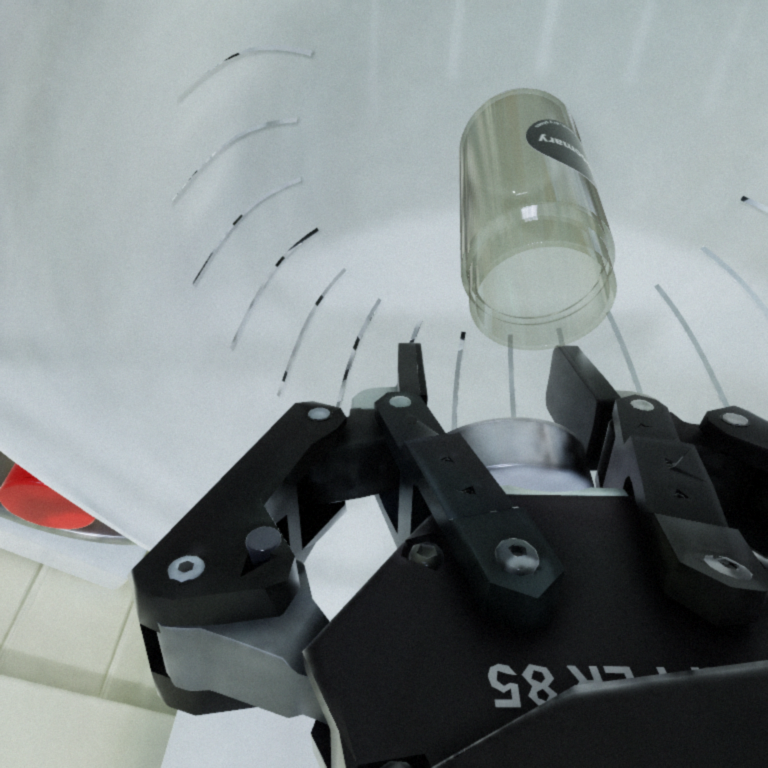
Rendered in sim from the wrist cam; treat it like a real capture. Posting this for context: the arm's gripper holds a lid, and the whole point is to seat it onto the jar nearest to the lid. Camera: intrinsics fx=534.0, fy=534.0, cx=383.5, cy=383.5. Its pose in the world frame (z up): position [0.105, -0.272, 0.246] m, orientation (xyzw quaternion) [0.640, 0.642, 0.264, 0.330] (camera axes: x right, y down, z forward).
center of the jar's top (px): [541, 301]
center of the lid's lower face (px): [499, 462]
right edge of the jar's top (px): [618, 291]
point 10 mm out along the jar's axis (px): [545, 327]
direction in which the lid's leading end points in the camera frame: [0.00, -0.78, 0.62]
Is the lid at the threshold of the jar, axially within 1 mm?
no
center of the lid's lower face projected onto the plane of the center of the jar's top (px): [494, 371]
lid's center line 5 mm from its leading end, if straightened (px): [500, 478]
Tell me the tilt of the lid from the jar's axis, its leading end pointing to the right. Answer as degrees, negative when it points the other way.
-5
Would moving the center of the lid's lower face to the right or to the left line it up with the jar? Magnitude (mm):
right, 15.3 mm
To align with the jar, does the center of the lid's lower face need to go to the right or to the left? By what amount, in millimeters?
right, 15.3 mm
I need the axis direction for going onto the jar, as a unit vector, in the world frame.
[0.00, 0.00, -1.00]
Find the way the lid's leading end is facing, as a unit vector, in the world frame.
[-0.03, -0.09, -1.00]
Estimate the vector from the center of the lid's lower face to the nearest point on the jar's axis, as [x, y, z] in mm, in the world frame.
[-29.0, 9.2, 0.0]
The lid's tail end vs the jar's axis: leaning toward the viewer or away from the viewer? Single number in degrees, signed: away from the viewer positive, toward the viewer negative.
3
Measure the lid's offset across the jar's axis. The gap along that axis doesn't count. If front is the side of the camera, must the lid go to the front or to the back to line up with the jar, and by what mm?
To the front, 26.3 mm.
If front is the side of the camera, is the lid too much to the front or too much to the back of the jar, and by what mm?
Too much to the back, 26.3 mm.
